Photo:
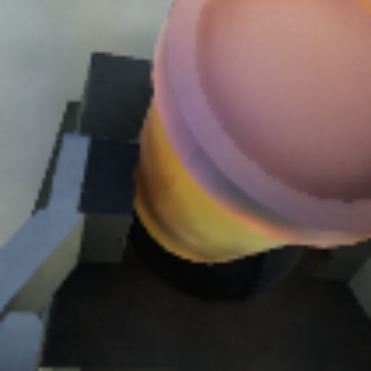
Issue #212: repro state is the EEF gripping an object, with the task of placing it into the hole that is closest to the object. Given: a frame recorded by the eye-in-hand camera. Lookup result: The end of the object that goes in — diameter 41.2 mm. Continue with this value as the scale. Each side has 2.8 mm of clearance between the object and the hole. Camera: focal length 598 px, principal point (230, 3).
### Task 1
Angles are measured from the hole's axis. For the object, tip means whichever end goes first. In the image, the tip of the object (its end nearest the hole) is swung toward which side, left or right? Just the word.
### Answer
left
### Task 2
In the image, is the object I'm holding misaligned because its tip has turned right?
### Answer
No
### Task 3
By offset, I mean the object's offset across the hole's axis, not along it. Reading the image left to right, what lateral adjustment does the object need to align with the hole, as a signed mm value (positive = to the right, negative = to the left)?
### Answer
+5.2 mm
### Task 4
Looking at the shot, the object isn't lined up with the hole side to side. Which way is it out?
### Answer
Left
